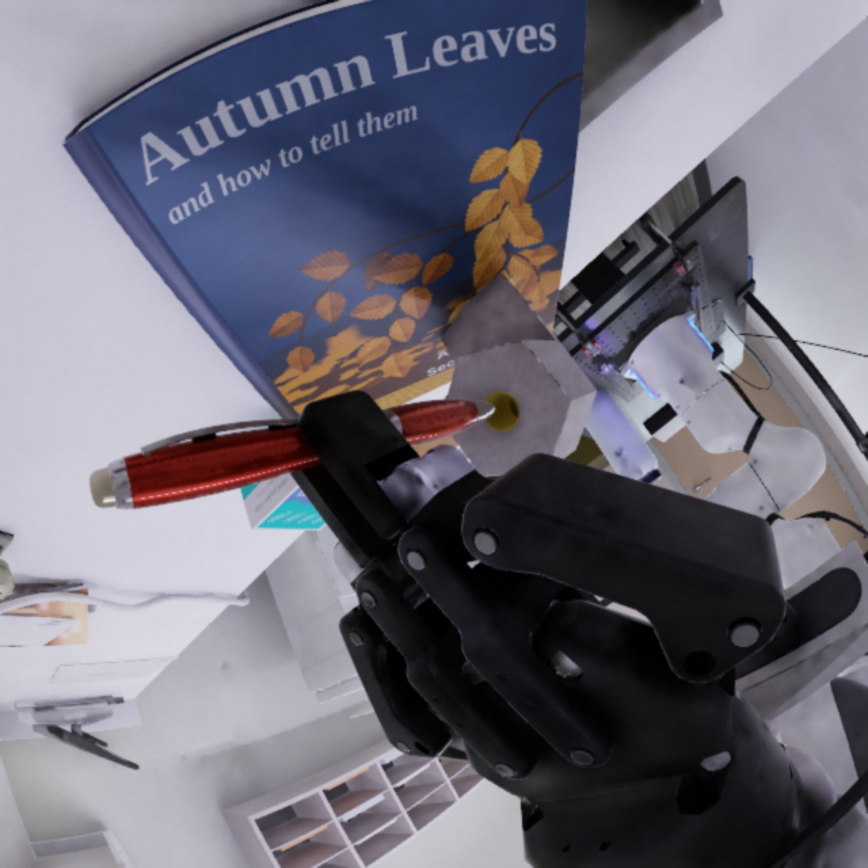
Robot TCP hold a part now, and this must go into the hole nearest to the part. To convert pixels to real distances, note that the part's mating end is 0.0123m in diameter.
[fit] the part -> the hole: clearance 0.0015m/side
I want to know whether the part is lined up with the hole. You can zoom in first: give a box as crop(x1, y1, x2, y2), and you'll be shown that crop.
crop(430, 340, 580, 490)
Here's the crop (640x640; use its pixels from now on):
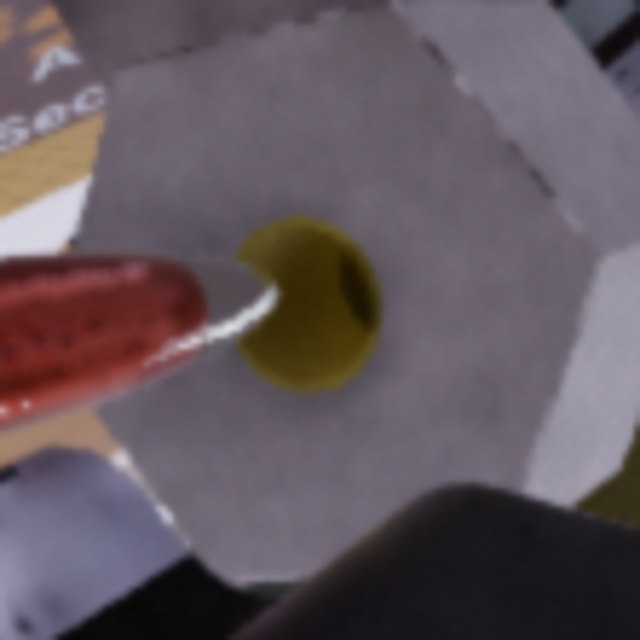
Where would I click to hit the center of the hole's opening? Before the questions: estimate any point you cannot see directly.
[302, 305]
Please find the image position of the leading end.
[262, 293]
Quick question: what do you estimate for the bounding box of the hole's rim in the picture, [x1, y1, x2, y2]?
[232, 226, 374, 383]
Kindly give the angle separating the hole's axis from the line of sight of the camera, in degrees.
27°
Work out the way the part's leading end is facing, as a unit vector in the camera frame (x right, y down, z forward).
[0.67, -0.15, 0.73]
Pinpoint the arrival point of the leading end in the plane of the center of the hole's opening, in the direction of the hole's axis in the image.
[320, 275]
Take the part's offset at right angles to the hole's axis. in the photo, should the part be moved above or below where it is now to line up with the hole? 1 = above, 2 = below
2
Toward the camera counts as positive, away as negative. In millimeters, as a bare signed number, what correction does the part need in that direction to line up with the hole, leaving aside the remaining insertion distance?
-2.9
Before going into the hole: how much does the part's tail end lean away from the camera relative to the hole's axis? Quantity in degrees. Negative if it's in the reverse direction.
7
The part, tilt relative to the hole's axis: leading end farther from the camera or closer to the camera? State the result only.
Closer
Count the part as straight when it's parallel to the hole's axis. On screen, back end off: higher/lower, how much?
Higher, 3°
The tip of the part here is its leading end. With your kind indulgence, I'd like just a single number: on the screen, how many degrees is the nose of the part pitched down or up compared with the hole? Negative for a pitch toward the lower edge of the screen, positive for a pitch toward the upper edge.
-3°
